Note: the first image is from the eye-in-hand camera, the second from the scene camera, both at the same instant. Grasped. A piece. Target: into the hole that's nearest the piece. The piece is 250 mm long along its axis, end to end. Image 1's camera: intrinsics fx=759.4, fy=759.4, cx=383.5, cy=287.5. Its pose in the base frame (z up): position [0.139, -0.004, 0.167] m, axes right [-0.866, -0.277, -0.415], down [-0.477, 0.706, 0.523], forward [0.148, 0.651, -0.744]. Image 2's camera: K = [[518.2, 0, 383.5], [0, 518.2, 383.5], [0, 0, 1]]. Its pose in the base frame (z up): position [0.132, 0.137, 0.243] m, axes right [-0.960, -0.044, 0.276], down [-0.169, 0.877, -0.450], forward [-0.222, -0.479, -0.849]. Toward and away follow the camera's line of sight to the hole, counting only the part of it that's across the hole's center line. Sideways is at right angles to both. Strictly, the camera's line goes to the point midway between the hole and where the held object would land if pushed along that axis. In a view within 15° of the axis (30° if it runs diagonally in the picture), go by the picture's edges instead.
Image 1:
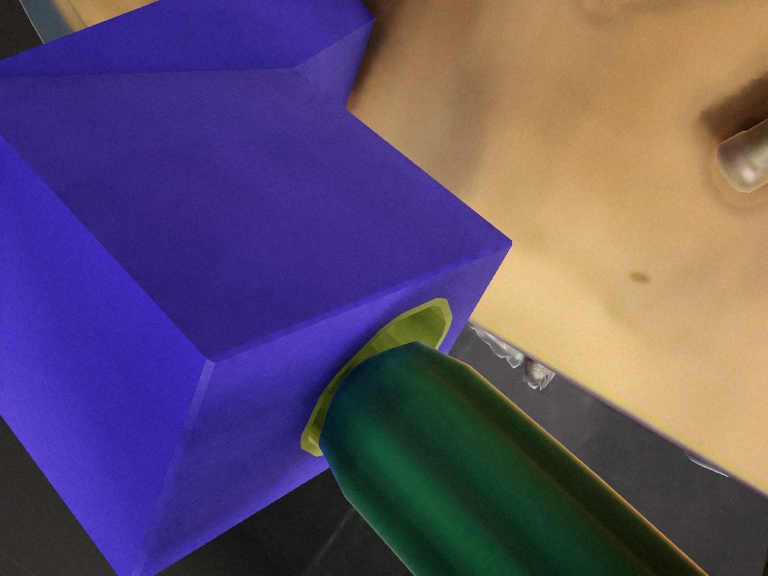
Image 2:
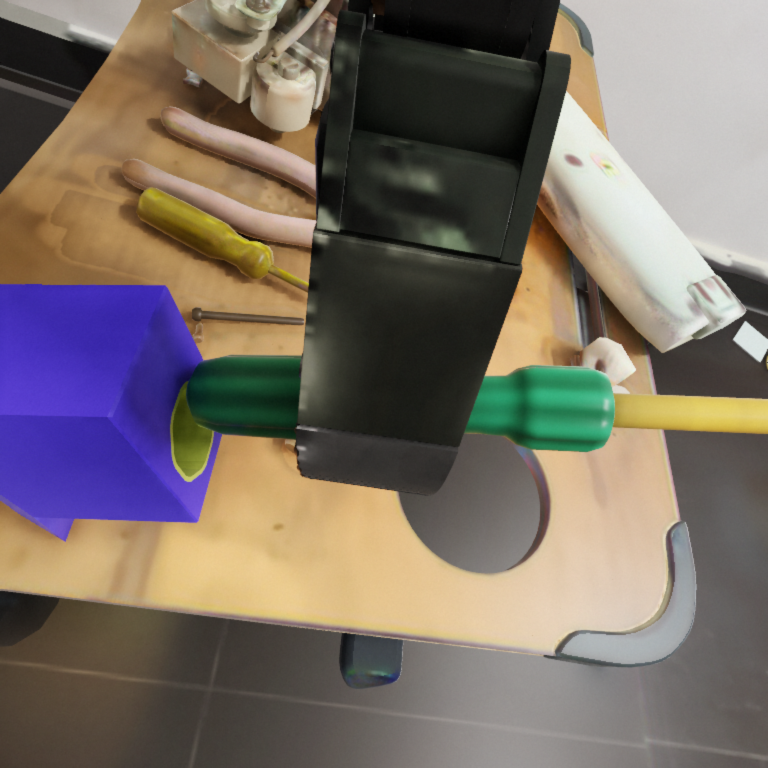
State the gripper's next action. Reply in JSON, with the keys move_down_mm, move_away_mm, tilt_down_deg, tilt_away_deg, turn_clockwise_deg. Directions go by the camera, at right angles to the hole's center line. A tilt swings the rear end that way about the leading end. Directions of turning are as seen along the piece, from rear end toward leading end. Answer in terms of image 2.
{"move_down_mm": 10.5, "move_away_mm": 5.0, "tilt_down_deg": -1, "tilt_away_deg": 0, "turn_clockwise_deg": 0}
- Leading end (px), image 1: x=358, y=381
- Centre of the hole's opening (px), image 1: x=380, y=379
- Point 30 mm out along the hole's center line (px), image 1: x=537, y=530
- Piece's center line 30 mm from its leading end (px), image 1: x=531, y=552
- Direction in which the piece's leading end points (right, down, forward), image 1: [-0.69, -0.63, 0.36]
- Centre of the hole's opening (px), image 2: x=194, y=429
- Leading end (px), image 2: x=193, y=392
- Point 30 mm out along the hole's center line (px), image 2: x=294, y=431
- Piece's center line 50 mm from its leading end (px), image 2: x=368, y=400
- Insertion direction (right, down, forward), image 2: [-1.00, -0.02, 0.06]
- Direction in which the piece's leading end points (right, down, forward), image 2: [-1.00, -0.04, 0.06]
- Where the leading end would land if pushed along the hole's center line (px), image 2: x=188, y=392
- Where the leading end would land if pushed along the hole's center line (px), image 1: x=349, y=373
